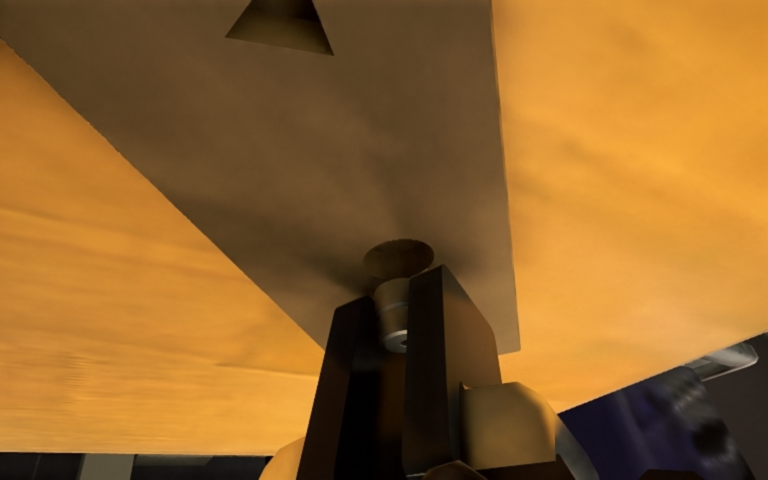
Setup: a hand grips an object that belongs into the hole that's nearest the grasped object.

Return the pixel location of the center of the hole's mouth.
[398, 260]

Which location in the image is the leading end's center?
[400, 291]

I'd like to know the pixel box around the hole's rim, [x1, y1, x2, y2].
[362, 239, 434, 279]

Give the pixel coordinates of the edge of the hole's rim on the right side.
[434, 255]

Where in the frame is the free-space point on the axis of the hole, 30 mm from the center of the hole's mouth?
[422, 422]

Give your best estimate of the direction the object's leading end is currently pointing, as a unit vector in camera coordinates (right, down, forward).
[-0.09, -0.80, 0.59]

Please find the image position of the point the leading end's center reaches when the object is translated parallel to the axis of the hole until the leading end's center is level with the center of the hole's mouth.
[398, 274]

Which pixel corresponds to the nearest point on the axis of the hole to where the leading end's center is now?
[401, 277]

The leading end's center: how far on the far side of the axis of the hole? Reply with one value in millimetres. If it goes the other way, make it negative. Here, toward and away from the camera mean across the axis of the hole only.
5.0

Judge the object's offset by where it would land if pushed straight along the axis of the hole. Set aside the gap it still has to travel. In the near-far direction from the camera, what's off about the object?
It's too far from the camera.

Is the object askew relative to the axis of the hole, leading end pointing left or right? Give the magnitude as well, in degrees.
right, 1°

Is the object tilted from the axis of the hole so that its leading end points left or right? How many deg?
right, 1°
